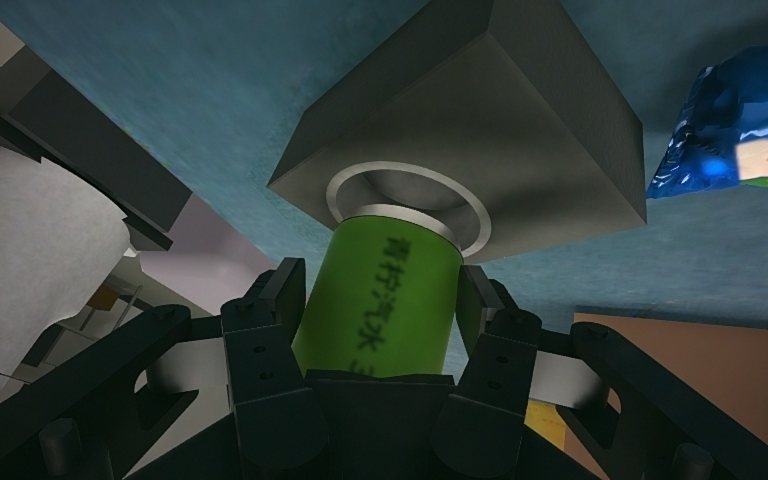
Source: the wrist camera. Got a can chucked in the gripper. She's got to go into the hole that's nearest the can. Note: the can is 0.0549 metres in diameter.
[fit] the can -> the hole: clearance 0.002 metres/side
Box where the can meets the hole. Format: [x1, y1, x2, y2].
[190, 100, 570, 480]
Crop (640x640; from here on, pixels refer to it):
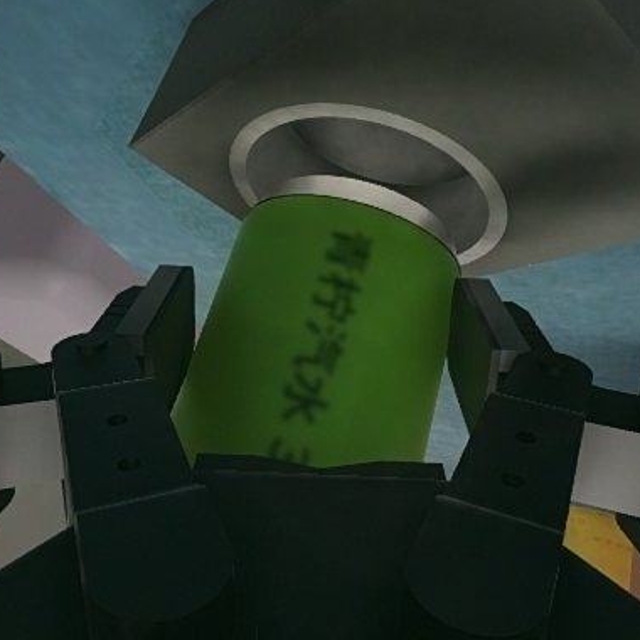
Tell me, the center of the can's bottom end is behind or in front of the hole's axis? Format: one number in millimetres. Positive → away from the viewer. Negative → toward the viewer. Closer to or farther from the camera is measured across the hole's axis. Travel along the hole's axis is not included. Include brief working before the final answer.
Leading end at (357, 230), hole at (363, 200)
Gap along the axis ≈ 2.4 mm
Pushed straight in, it lands at (359, 222)
Its miss has a component of 22.2 px away from the viewer
Scale that way ≈ 2.14 px/mm
Offset = 22.2 / 2.14 = 10.4 mm
Answer: 10.4
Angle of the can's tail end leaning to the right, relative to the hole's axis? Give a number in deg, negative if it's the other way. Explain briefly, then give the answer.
Leading end at (357, 230)
50 mm back along its center line: (300, 426)
If it were straight, that would be at (302, 423)
The difference has a component of 0.6 px to the left
At about 4.61 px/mm, that's 0.6 / 4.61 = 0.1 mm
Its tail end leans asin(0.1 / 50) = 0° that way
Answer: 0
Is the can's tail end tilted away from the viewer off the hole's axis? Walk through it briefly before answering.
Leading end at (357, 230)
50 mm back along its center line: (300, 426)
If it were straight, that would be at (302, 423)
The difference has a component of 3.6 px away from the viewer
At about 1.16 px/mm, that's 3.6 / 1.16 = 3.1 mm
Its tail end leans asin(3.1 / 50) = 4° that way, so its leading end points toward the viewer
Answer: yes
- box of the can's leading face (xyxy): [263, 173, 456, 276]
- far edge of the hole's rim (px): (348, 255)
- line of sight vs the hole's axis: 58 degrees
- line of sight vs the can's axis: 64 degrees
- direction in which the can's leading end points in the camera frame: [0.27, -0.86, 0.43]
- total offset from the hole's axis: 10.4 mm
